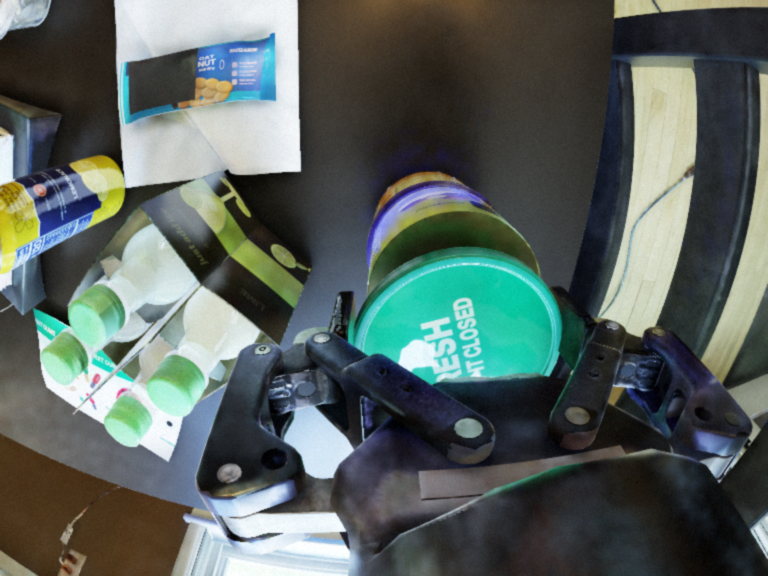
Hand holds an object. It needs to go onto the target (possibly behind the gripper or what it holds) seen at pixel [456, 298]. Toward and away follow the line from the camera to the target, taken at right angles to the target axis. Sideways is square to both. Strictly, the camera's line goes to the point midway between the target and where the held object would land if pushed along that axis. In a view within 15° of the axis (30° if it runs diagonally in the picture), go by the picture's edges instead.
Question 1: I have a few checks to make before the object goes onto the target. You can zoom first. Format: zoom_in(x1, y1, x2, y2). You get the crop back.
zoom_in(250, 100, 630, 480)
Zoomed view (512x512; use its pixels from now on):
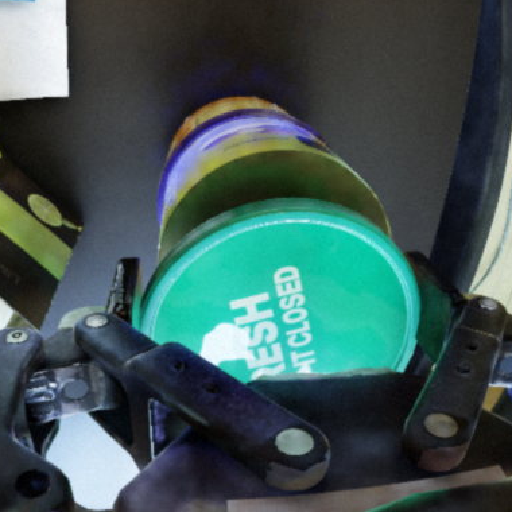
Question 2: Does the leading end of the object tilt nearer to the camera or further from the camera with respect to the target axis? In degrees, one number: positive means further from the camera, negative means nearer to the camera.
0
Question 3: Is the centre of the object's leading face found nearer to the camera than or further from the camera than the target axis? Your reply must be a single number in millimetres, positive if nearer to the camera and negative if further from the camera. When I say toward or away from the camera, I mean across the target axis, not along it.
-7.7
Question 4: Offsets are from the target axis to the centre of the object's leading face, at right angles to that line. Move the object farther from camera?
No
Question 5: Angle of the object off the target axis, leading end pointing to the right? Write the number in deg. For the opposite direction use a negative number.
0
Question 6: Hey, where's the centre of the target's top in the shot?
[278, 267]
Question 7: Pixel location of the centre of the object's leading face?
[281, 333]
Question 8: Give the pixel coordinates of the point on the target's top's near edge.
[241, 156]
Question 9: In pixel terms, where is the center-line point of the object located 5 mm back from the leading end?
[283, 343]
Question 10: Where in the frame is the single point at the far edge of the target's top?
[305, 356]
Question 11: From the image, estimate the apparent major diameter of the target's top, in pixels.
236 px
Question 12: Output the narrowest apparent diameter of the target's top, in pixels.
208 px
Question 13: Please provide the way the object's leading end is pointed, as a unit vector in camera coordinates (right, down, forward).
[0.00, -0.43, 0.90]
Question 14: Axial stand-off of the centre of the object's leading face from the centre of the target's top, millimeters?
27.1 mm
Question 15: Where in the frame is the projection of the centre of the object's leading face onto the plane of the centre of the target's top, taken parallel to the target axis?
[268, 290]
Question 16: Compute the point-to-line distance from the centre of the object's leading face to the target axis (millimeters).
9.5 mm
